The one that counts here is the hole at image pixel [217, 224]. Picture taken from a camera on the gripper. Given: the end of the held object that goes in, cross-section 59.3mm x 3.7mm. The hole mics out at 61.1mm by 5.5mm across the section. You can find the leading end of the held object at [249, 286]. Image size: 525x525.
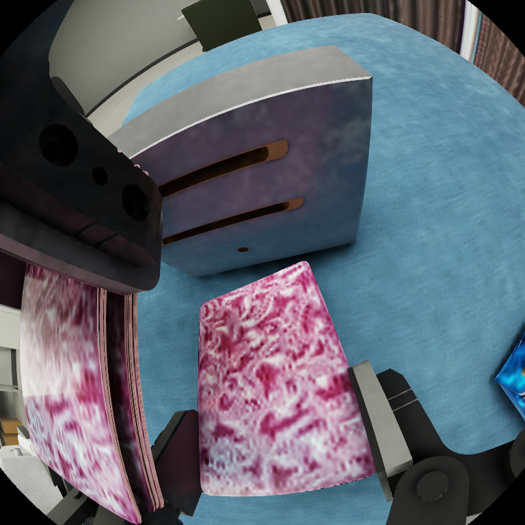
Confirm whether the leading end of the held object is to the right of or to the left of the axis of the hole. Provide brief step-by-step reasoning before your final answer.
Leading end at [249, 286], hole at [217, 224]
Gap along the axis ≈ 21.1 mm
Pushed straight in, it lands at [245, 245]
Its miss has a component of 26.2 px to the right
Scale that way ≈ 2.18 px/mm
Offset = 26.2 / 2.18 = 12.0 mm
Answer: right

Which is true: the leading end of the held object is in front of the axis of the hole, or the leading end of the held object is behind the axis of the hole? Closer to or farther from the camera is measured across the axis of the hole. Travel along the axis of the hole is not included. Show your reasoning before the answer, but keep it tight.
Leading end at [249, 286], hole at [217, 224]
Gap along the axis ≈ 21.1 mm
Pushed straight in, it lands at [245, 245]
Its miss has a component of 22.9 px away from the viewer
Scale that way ≈ 1.04 px/mm
Offset = 22.9 / 1.04 = 22.0 mm
Answer: behind

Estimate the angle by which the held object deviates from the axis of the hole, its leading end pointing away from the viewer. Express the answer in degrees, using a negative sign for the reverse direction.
28

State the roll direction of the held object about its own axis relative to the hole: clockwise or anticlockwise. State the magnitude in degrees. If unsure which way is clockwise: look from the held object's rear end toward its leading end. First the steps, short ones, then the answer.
Across its leading end, its midline runs from [200, 306] to [306, 261]
Matched to the hole, that would run from [197, 304] to [307, 265]
So it's rolled about 4° anticlockwise
Answer: 4 degrees anticlockwise

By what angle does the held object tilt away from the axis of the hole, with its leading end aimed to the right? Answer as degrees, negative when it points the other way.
1

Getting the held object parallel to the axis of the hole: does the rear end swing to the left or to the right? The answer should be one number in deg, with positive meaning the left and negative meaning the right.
-1

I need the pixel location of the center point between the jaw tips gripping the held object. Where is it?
[272, 418]

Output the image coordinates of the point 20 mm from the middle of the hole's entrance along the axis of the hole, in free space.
[219, 269]

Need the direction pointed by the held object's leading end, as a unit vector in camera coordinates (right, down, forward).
[-0.13, -0.65, 0.75]
